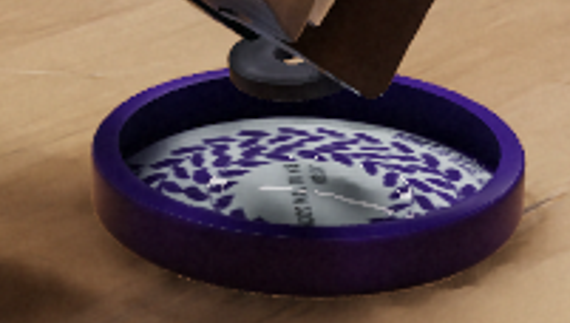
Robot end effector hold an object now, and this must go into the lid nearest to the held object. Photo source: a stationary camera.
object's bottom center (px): x=299, y=68
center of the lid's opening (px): x=312, y=144
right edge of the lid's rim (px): x=501, y=152
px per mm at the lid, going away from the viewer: 2.7
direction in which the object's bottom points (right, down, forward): [0.01, 0.83, 0.55]
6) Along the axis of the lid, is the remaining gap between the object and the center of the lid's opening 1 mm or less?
no
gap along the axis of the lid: 1.4 cm
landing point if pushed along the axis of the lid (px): x=296, y=154
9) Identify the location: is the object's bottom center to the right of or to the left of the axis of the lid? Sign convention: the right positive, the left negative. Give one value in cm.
-0.2
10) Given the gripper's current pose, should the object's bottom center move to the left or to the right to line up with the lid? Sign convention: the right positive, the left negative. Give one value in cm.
0.2
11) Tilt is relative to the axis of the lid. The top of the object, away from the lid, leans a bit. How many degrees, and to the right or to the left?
8° to the left
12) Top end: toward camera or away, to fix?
away
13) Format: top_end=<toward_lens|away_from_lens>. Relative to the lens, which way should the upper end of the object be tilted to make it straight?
top_end=away_from_lens
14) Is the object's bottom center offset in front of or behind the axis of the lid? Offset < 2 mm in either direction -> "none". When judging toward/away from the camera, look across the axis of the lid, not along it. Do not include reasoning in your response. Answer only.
in front
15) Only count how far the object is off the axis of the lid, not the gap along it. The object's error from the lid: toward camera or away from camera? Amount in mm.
Toward camera, 4 mm.
